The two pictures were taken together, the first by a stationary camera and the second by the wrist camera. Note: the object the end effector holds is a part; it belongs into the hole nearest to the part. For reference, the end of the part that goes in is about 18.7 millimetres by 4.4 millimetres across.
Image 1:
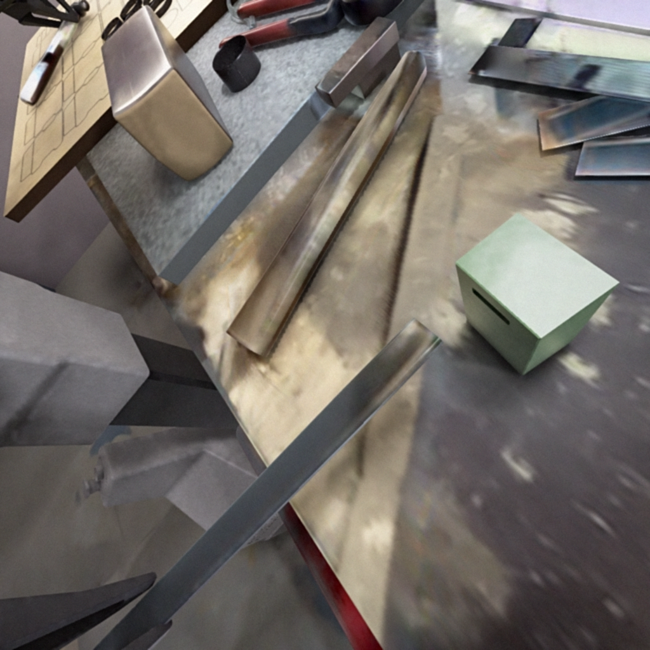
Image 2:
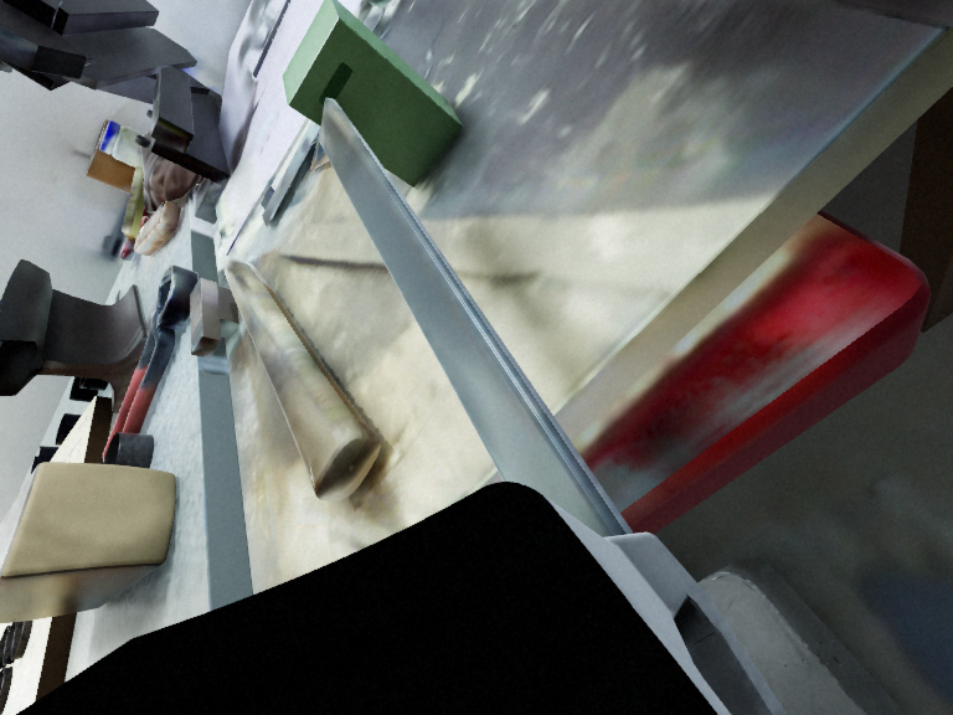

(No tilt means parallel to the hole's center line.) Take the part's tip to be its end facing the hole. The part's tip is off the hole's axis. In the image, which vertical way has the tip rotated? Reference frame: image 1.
Up

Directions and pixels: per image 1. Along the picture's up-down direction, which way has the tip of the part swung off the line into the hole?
Upward

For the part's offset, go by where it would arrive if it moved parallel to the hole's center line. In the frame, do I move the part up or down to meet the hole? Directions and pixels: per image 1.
down

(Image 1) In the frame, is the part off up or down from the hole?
up

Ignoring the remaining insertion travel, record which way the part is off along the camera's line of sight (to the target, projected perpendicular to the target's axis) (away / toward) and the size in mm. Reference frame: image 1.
Toward, 1.5 mm

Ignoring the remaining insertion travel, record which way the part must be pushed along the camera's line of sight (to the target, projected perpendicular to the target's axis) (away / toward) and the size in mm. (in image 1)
Away, 1.5 mm

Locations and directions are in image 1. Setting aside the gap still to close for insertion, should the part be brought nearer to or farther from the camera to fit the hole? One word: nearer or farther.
farther
